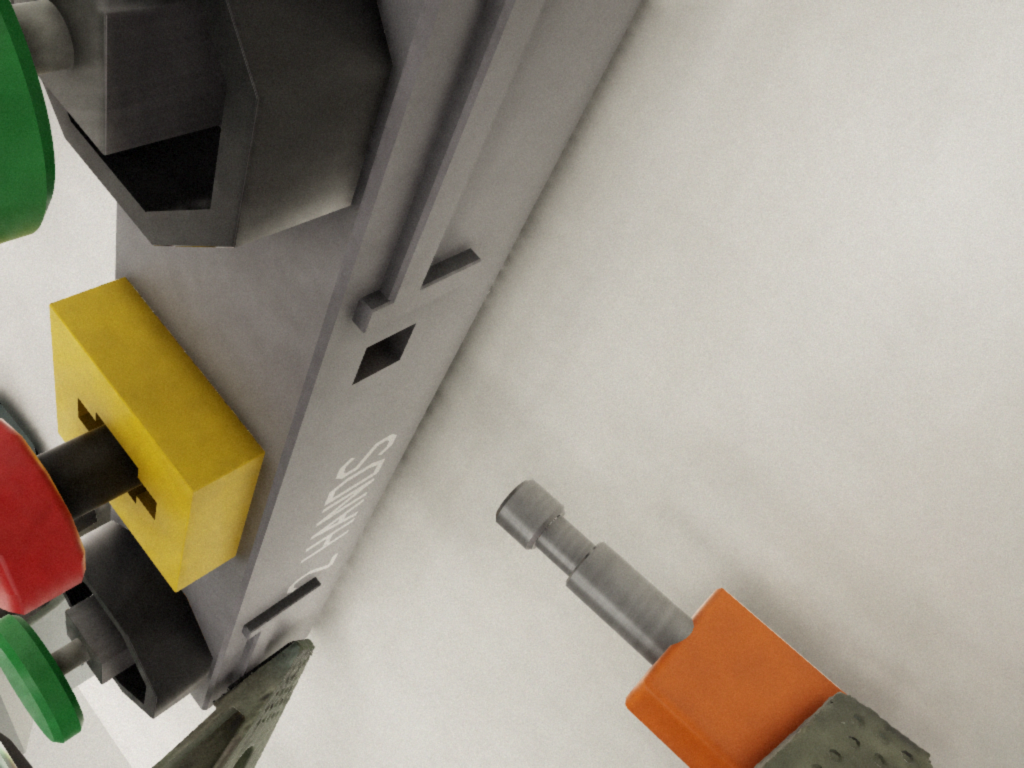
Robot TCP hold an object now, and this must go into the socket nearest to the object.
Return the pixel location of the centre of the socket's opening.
[383, 354]
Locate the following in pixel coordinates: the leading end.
[512, 498]
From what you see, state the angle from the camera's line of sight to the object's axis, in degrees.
78.2°
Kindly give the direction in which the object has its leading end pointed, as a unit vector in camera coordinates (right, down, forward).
[-0.73, -0.62, 0.29]
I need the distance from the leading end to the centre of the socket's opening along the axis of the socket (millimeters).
29 mm
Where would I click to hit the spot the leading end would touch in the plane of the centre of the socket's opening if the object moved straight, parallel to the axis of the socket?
[384, 352]
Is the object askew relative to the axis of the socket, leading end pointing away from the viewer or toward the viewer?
Away
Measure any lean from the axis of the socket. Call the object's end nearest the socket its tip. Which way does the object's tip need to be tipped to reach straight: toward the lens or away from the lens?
Toward the lens, by 4.8°.
